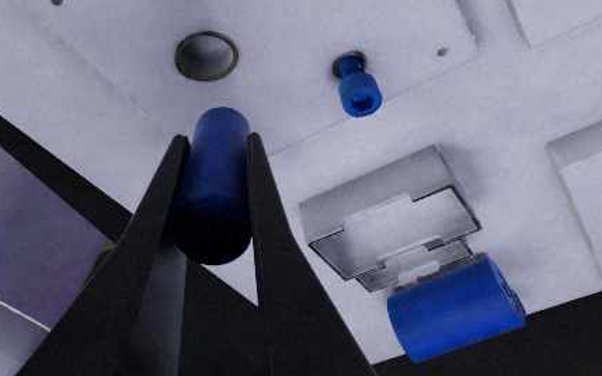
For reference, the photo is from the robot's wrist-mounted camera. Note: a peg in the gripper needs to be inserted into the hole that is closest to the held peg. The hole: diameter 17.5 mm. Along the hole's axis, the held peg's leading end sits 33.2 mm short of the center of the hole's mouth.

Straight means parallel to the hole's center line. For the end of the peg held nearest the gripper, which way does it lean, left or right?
left
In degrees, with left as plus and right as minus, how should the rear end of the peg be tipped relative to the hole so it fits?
-4°
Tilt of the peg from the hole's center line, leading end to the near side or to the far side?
far side
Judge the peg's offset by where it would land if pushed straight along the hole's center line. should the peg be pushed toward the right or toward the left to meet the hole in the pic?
toward the left
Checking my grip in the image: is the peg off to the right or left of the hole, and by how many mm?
Right, 3.8 mm
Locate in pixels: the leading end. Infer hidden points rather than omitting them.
[222, 132]
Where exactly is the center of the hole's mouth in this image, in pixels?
[206, 57]
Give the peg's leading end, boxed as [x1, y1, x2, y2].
[194, 106, 250, 158]
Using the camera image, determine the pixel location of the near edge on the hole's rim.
[205, 36]
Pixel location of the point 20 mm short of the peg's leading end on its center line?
[219, 165]
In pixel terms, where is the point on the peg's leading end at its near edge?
[222, 106]
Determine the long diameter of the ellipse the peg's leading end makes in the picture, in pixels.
56
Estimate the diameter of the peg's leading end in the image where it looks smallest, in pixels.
52
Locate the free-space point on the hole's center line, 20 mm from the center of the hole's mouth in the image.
[208, 99]
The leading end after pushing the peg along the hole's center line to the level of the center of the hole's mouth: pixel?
[217, 59]
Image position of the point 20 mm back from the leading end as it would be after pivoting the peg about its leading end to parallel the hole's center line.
[226, 190]
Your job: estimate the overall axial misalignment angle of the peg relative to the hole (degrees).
24
